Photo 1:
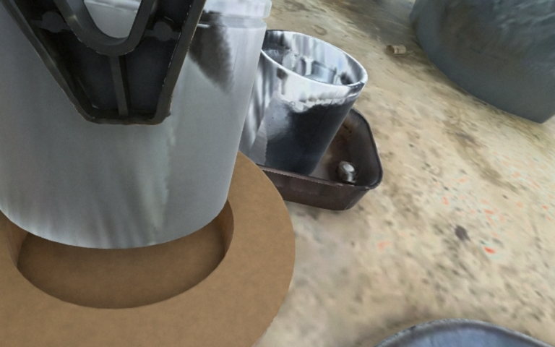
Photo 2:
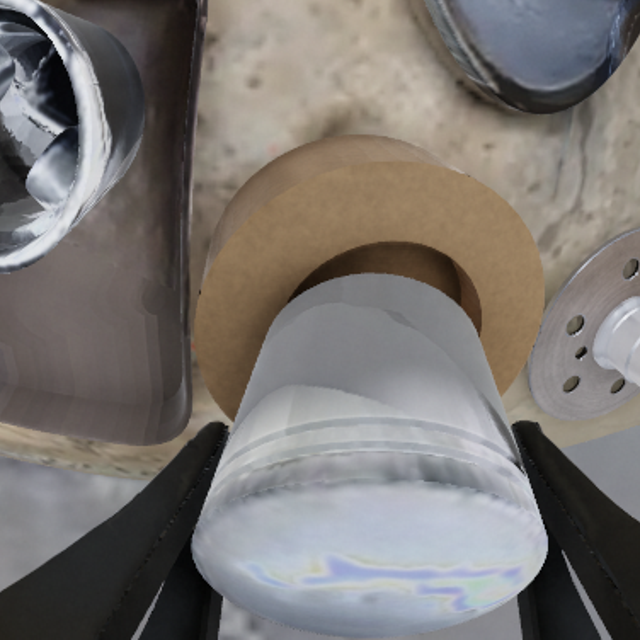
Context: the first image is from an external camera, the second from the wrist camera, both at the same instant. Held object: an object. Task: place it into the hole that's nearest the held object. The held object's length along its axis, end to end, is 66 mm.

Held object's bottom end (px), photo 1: (124, 180)
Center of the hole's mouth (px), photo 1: (132, 214)
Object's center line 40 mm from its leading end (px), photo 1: (129, 37)
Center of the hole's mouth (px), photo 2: (383, 342)
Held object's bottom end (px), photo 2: (372, 372)
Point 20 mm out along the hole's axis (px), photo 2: (403, 386)
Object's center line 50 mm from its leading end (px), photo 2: (374, 532)
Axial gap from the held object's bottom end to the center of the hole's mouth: 8.5 mm
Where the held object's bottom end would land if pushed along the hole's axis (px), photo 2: (365, 354)
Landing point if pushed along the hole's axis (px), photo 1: (124, 200)

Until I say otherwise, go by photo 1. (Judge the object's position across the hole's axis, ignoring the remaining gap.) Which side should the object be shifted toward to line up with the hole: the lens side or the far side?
the lens side

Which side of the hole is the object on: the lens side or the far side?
the far side

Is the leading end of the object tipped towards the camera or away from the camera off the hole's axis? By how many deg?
Towards, 12°

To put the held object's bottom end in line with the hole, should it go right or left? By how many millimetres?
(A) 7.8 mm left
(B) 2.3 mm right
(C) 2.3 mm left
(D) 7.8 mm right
B

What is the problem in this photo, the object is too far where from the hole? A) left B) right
A

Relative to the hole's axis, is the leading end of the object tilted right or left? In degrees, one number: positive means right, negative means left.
-1

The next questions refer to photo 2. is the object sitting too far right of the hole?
no

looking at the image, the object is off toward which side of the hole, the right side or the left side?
the left side
